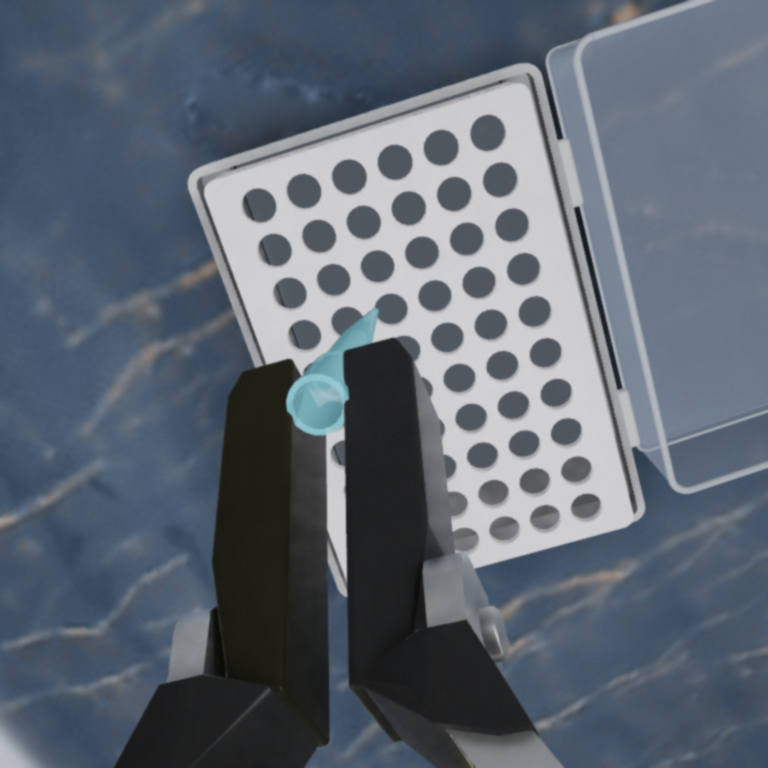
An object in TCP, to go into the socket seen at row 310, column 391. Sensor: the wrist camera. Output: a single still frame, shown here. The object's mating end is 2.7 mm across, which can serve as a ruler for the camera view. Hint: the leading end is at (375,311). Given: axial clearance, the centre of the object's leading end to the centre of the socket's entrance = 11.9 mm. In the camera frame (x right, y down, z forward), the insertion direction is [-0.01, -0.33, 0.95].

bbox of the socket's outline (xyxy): [374, 293, 407, 326]
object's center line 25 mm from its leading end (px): (359,336)
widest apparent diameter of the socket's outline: 33 px
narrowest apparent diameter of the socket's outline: 32 px
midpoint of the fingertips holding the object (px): (335,377)
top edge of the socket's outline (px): (391,293)
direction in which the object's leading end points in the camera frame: [0.11, -0.27, 0.96]
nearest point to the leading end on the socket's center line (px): (391,323)
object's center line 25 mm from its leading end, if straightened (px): (374,343)
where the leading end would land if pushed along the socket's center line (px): (375,298)
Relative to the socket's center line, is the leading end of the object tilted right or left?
right
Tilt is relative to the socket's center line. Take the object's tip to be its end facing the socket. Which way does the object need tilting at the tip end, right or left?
Left
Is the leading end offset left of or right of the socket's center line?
left
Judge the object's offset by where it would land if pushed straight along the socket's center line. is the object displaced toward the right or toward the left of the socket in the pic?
toward the left
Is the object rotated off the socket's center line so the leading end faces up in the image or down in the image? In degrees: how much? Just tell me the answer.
down, 3.2°
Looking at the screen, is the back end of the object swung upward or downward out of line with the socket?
upward
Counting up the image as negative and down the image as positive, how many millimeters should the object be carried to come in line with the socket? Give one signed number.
+2.8 mm
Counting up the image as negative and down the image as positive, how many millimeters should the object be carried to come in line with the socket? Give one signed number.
+2.8 mm
